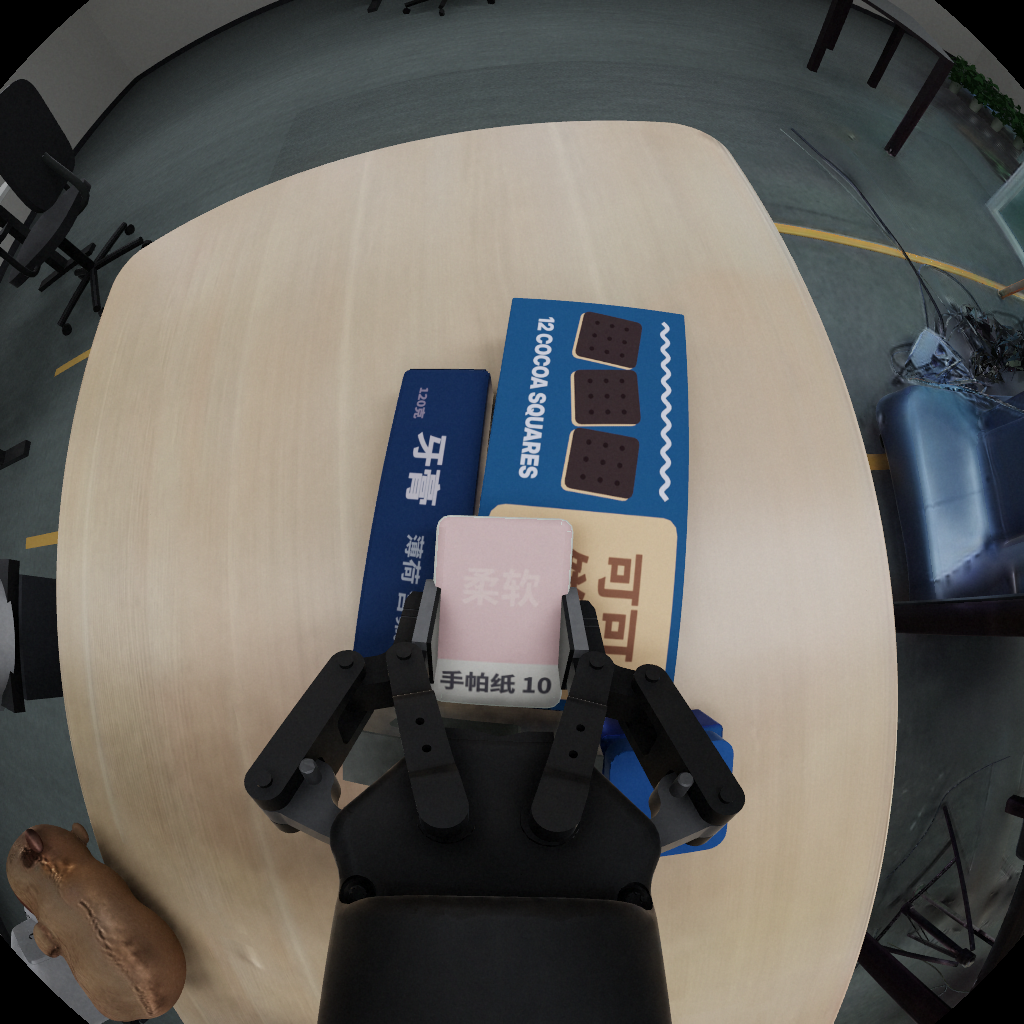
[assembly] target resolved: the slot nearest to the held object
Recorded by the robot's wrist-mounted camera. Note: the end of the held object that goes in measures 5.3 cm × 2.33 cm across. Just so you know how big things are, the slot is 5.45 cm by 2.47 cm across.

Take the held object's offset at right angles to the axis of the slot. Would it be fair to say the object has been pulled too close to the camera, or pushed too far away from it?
pulled

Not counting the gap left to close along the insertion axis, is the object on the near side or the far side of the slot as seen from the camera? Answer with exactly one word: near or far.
near

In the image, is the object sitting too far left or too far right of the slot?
Right

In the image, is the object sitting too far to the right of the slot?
Yes
